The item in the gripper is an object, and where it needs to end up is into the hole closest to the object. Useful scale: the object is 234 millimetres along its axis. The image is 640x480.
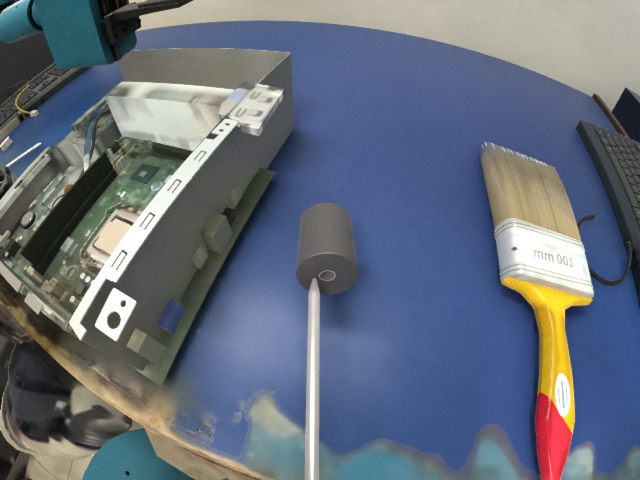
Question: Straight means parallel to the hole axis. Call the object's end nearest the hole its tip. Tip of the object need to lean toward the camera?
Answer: No
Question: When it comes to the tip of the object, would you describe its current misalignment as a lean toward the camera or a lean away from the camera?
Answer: Toward
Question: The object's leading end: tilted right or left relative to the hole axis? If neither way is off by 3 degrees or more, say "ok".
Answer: ok
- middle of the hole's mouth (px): (327, 275)
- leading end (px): (314, 278)
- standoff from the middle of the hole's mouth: 2.9 mm
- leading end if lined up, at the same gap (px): (327, 279)
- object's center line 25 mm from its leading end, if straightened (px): (314, 314)
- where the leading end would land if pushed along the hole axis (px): (314, 275)
